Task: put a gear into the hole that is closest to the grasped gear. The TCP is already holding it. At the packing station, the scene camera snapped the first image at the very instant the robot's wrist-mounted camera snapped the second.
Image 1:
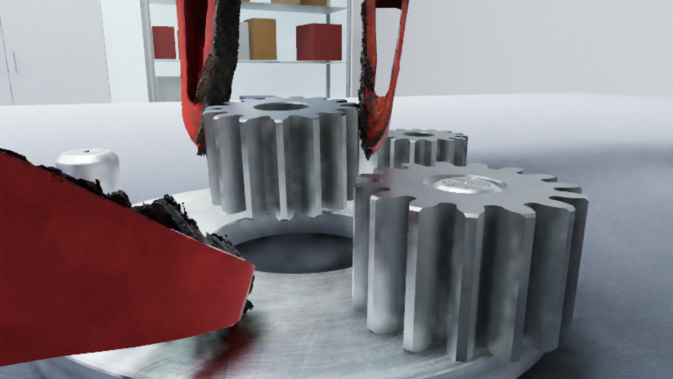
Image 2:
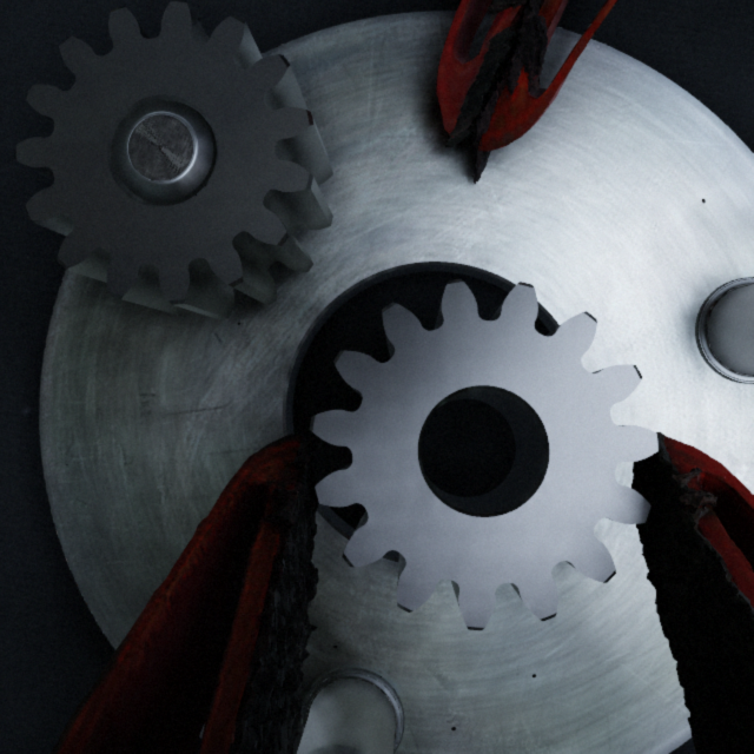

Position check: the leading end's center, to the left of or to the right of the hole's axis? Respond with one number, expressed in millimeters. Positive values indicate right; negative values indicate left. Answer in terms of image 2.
+5

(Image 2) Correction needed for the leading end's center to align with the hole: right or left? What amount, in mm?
left, 5 mm

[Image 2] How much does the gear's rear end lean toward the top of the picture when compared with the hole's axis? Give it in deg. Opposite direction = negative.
+4

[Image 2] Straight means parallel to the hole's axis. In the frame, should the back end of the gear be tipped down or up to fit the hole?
down

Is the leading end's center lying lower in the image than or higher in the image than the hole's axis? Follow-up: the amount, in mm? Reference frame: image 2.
lower, 5 mm

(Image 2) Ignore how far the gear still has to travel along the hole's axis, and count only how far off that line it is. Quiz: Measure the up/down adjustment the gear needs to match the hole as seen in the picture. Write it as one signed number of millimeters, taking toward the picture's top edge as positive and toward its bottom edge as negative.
+5 mm

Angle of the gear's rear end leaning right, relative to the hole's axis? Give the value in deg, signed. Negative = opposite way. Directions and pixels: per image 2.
+1
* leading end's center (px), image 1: (286, 194)
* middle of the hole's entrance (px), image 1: (300, 236)
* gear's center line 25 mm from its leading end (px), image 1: (282, 107)
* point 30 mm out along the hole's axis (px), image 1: (299, 130)
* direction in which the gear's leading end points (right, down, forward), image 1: [0.02, 0.95, 0.31]
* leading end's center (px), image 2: (466, 447)
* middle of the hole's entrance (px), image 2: (433, 414)
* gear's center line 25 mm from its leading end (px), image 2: (483, 450)
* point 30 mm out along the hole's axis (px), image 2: (439, 424)
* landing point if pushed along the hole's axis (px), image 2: (461, 441)
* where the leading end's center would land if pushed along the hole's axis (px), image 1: (287, 230)
